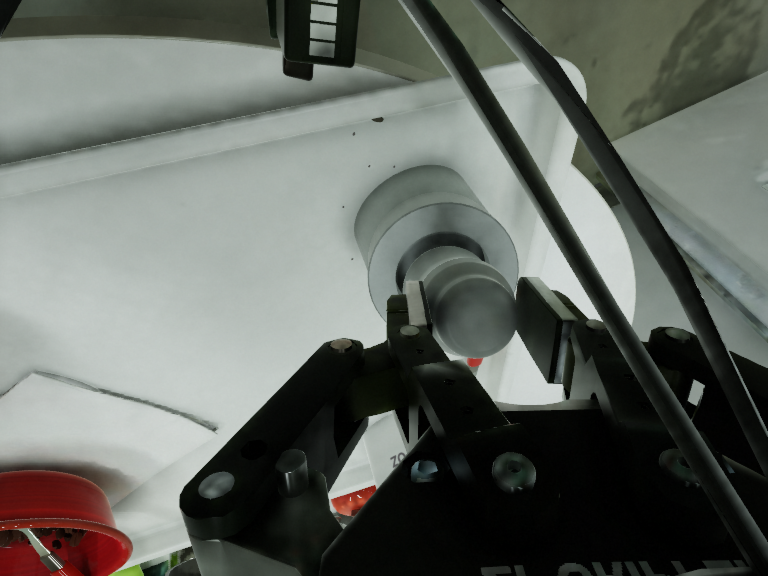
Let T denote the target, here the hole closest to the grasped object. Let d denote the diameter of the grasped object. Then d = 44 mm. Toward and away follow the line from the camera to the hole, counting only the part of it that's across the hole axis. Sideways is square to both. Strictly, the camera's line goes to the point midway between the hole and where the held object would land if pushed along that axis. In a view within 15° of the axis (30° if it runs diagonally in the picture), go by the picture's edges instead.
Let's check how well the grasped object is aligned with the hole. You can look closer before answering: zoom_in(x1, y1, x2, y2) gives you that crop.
zoom_in(360, 200, 660, 500)
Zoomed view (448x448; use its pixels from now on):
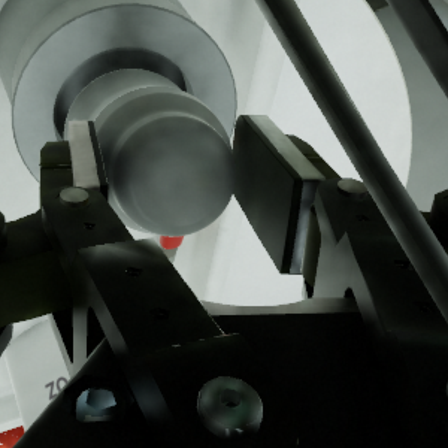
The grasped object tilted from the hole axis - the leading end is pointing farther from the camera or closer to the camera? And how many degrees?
Farther, 14°
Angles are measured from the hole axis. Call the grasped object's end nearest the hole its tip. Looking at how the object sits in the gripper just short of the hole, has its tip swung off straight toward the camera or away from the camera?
Its tip has swung 14° away from the camera.
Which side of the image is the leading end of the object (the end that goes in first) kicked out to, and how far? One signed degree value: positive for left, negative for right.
5°
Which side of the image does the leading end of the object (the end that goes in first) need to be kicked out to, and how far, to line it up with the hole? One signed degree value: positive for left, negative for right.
-5°
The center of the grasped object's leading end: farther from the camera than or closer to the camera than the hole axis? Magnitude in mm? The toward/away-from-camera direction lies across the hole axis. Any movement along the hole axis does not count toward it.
Farther, 4 mm
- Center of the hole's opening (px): (124, 116)
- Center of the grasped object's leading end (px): (130, 135)
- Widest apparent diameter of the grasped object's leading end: 134 px
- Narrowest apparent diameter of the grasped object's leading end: 130 px
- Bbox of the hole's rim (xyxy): [53, 47, 195, 180]
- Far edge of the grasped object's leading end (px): (155, 194)
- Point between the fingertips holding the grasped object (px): (162, 156)
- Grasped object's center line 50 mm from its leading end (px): (160, 163)
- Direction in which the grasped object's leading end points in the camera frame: [-0.02, -0.14, 0.99]
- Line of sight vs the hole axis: 23°
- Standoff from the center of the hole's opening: 7 mm
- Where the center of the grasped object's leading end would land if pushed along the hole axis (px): (126, 127)
